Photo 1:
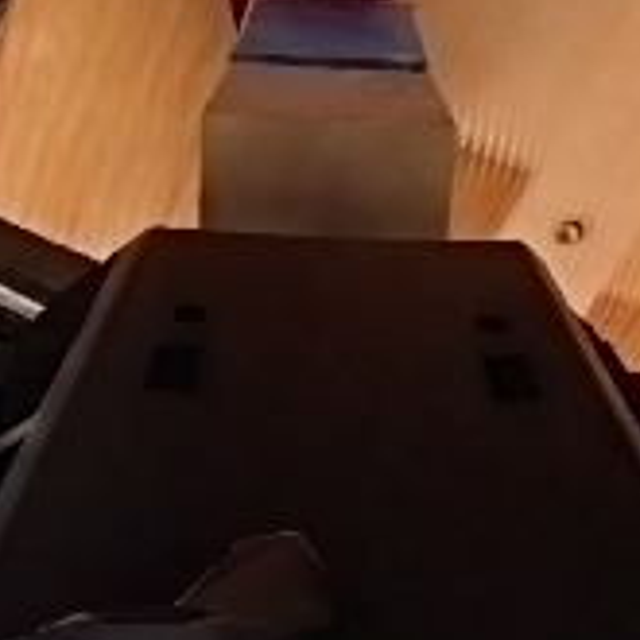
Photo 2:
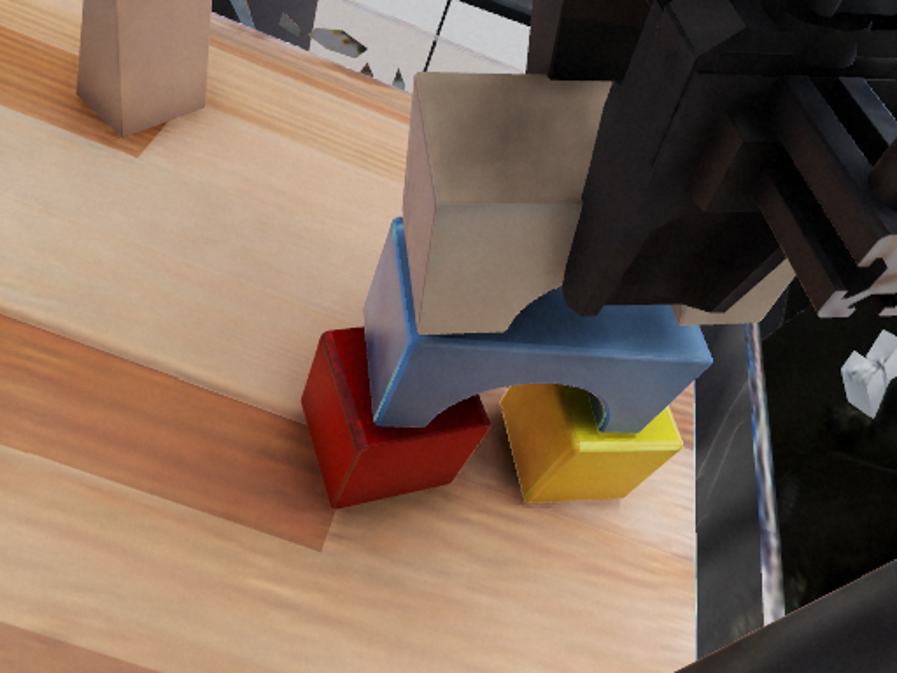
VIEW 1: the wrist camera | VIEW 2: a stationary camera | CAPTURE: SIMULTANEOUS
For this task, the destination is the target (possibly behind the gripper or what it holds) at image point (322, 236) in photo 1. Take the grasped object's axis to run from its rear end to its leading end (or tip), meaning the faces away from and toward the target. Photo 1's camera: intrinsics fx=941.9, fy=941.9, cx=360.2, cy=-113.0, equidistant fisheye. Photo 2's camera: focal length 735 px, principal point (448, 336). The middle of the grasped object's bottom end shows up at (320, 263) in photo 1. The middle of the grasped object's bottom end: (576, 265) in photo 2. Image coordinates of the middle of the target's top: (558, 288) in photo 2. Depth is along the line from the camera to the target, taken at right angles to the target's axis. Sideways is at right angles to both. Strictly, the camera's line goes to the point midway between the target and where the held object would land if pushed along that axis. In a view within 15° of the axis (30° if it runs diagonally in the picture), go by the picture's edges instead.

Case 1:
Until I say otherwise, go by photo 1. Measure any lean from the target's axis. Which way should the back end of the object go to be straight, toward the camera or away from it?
Away from the camera, by 11°.
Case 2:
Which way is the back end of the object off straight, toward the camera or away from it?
Toward the camera, by 11°.
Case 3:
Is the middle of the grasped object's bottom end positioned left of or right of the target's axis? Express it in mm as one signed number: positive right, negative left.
-0.1
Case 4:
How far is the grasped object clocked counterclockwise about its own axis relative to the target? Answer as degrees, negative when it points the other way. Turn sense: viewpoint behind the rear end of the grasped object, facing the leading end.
-1
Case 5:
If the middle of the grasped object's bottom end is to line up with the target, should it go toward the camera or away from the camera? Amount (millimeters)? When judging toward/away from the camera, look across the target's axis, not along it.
toward, 0.6 mm
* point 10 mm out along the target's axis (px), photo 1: (320, 271)
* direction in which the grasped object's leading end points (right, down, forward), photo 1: [-0.03, 0.00, 1.00]
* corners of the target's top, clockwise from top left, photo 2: (394, 213), (671, 248), (718, 361), (411, 340)
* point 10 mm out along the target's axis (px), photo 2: (581, 252)
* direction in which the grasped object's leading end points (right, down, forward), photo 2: [-0.11, 0.59, 0.80]
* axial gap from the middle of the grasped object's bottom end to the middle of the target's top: 6.8 mm
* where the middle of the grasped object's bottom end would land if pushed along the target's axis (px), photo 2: (561, 289)
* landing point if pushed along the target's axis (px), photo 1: (321, 239)
